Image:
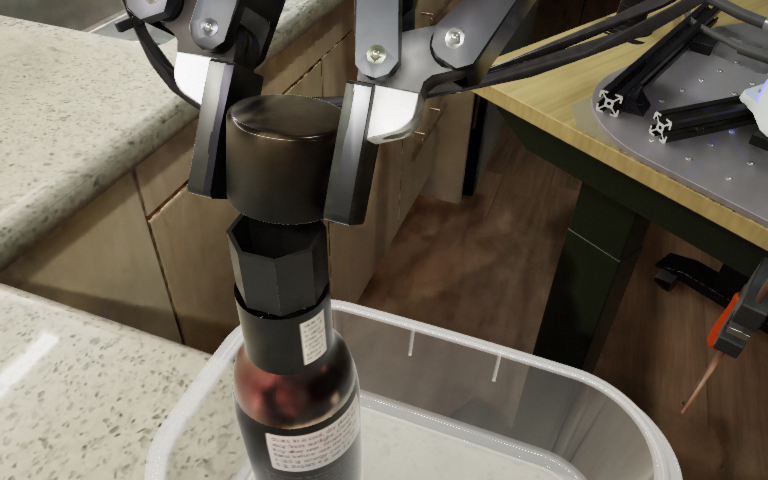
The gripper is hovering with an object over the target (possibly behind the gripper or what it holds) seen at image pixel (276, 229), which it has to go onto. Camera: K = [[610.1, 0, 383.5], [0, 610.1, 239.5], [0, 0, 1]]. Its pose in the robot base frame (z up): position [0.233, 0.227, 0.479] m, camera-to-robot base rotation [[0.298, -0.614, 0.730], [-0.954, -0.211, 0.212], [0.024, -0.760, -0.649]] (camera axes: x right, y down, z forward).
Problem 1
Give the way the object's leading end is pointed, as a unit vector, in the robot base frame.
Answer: [-0.18, 0.03, -0.98]

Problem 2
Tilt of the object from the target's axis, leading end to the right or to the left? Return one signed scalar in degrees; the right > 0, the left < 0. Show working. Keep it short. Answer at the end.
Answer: Leading end at (286, 196)
20 mm back along its center line: (288, 132)
If it were straight, that would be at (280, 137)
The difference has a component of 8.4 px to the right
At about 3.66 px/mm, that's 8.4 / 3.66 = 2.3 mm
Its back end leans asin(2.3 / 20) = 7° that way, so its leading end points to the left
Answer: -7

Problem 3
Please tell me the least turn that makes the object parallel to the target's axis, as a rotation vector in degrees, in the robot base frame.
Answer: [-2, -10, 0]

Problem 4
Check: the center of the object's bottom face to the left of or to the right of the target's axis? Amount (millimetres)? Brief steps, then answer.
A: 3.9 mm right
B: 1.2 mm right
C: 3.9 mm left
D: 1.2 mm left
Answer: Leading end at (286, 196), target at (276, 229)
Gap along the axis ≈ 6.8 mm
Pushed straight on, it lands at (288, 214)
Its miss has a component of 13.4 px to the right
Scale that way ≈ 3.4 px/mm
Offset = 13.4 / 3.4 = 3.9 mm
Answer: A

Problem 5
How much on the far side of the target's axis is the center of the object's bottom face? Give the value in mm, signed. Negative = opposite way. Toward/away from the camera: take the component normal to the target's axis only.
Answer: 6.5

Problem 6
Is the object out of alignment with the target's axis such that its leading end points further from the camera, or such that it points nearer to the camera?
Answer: nearer

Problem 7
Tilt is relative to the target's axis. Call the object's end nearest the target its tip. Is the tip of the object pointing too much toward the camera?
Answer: Yes

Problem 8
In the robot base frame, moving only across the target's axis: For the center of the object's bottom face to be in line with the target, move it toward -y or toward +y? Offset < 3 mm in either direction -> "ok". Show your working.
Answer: Move to the right ≈ -4.0 mm, along [0.48, -0.88, 0.00]
Move further from the camera ≈ -6.5 mm, along [0.88, 0.48, 0.00]
y: -4.0 × -0.88 + -6.5 × 0.48 = 0.4 mm
Answer: ok
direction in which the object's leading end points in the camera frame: [-0.11, 0.85, 0.52]
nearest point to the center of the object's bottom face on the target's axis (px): (274, 210)
